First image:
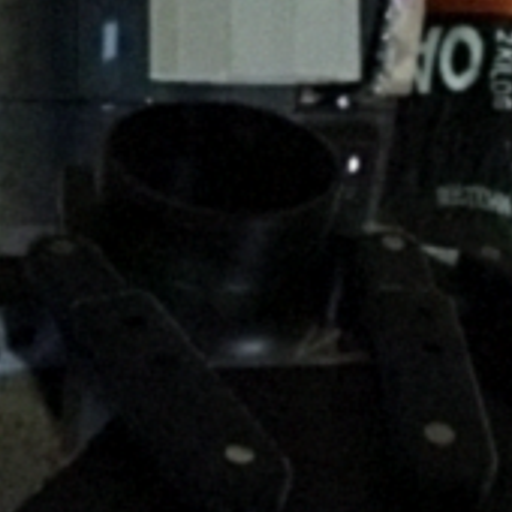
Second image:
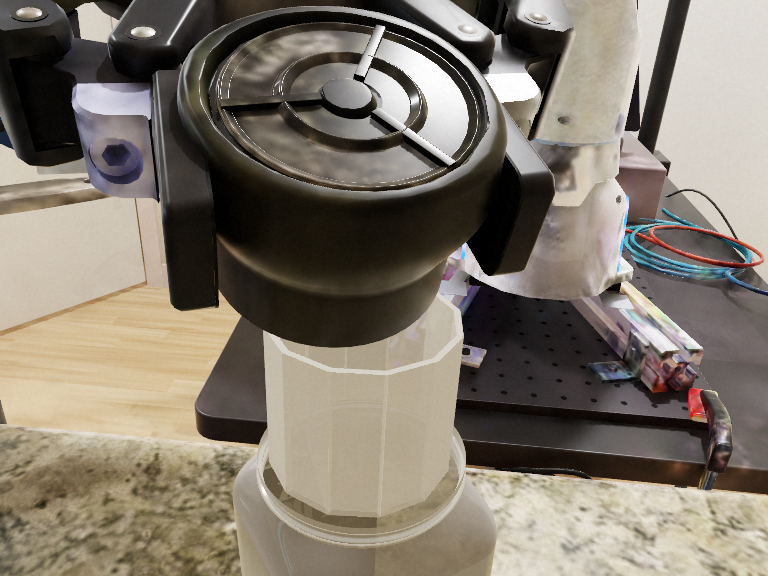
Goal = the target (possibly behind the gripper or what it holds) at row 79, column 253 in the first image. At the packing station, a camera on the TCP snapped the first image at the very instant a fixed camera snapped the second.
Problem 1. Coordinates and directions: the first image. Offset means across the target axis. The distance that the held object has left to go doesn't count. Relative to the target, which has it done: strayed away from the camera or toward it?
toward

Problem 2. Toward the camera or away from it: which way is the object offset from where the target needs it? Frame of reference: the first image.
Toward

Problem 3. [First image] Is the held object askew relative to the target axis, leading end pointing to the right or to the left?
Right

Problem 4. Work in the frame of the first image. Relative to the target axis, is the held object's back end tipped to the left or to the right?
Left

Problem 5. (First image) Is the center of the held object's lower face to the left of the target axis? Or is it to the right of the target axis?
Left

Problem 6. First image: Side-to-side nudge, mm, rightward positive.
5.2 mm

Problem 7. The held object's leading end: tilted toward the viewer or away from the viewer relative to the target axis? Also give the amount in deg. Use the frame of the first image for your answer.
25° toward

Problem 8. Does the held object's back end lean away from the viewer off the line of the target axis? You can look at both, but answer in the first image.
Yes

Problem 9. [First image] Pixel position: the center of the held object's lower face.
(225, 148)

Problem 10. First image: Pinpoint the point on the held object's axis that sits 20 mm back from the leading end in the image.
(210, 236)

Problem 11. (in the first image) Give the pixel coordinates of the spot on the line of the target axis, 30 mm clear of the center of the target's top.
(249, 232)

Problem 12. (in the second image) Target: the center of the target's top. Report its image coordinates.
(364, 317)

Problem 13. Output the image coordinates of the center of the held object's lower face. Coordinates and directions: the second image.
(328, 252)

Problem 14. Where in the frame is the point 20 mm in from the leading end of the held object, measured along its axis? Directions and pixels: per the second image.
(338, 181)

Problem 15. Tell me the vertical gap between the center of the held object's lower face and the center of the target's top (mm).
13.4

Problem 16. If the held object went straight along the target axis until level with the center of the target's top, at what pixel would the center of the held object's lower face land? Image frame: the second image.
(327, 310)

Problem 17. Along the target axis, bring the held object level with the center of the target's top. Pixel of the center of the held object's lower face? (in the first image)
(226, 77)
